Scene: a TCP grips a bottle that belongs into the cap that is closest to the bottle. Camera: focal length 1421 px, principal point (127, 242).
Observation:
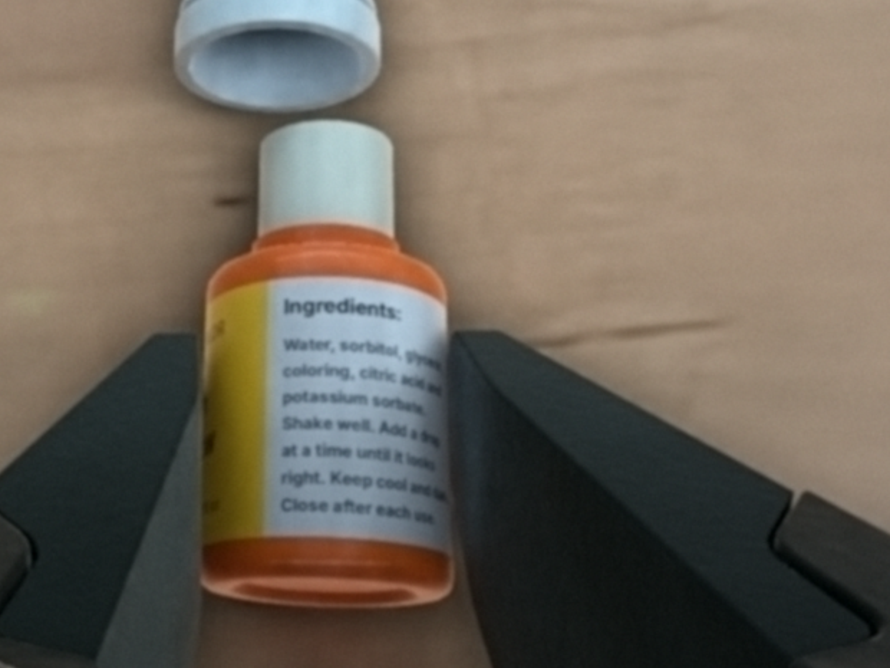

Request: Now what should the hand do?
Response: Shift the bottle 4.2 mm to the left and 1.6 mm toward the viewer. Then guide it straight in.
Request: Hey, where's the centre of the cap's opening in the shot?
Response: (276, 69)
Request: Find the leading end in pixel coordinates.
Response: (325, 148)
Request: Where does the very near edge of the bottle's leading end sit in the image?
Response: (327, 120)
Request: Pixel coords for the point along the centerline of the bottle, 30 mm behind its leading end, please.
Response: (324, 511)
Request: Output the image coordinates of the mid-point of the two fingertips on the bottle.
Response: (321, 398)
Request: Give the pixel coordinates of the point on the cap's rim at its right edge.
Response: (363, 69)
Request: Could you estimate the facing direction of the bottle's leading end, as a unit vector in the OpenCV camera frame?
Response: [0.05, -0.94, 0.35]
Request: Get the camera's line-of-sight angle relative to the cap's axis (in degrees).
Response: 63.4 degrees
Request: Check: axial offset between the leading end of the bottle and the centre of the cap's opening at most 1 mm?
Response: No
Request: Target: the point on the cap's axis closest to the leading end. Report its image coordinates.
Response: (274, 140)
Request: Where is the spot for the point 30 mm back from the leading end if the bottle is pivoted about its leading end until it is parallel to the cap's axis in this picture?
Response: (324, 512)
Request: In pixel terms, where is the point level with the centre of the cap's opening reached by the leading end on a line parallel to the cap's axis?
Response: (326, 77)
